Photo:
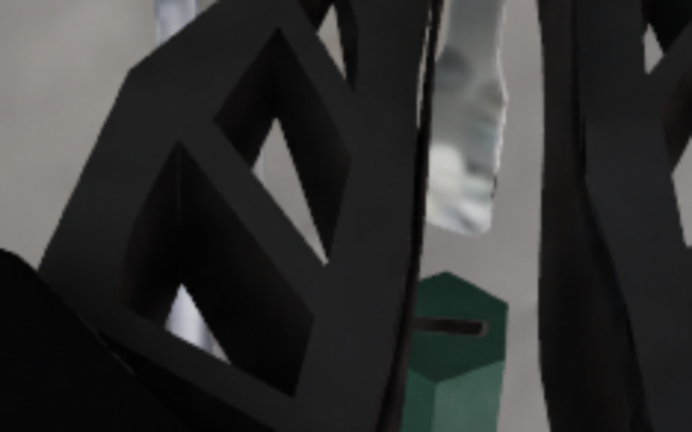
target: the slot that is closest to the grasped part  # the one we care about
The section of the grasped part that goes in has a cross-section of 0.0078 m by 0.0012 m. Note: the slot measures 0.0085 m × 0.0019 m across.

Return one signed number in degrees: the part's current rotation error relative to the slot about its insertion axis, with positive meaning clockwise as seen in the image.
16.9
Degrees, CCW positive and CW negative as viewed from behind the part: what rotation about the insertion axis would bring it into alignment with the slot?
16.9°
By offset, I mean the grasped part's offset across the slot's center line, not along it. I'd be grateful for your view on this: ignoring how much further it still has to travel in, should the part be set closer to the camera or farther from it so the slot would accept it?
farther
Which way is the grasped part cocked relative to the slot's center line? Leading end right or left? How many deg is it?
1.1 degrees left
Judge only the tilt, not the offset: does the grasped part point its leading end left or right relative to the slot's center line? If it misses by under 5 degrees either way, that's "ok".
ok
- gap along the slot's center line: 19.2 mm
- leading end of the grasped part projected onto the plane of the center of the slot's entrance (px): (437, 354)
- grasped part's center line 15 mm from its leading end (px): (463, 120)
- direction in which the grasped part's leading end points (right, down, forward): [-0.15, 0.75, 0.64]
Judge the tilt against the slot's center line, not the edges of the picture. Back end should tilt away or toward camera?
away
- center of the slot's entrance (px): (441, 325)
